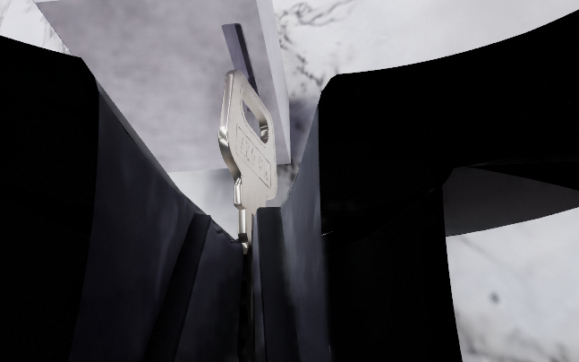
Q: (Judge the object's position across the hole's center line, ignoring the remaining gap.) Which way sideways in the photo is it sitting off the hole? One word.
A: right
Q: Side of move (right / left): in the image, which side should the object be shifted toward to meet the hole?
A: Left
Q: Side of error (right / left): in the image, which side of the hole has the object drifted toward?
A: Right
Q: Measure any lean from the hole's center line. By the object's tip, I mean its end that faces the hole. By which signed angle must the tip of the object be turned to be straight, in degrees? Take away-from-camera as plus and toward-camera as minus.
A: +6°
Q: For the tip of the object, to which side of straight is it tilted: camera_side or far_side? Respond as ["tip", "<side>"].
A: ["tip", "camera_side"]
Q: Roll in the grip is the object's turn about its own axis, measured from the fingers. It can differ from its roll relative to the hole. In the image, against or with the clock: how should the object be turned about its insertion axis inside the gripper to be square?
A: with the clock
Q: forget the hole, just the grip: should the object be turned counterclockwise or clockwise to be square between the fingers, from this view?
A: clockwise
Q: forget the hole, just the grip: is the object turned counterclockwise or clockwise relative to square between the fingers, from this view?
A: counterclockwise
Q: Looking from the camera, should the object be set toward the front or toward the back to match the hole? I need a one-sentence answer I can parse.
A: It should be set toward the front.
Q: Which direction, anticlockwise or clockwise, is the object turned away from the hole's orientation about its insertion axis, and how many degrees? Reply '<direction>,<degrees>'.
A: anticlockwise,11
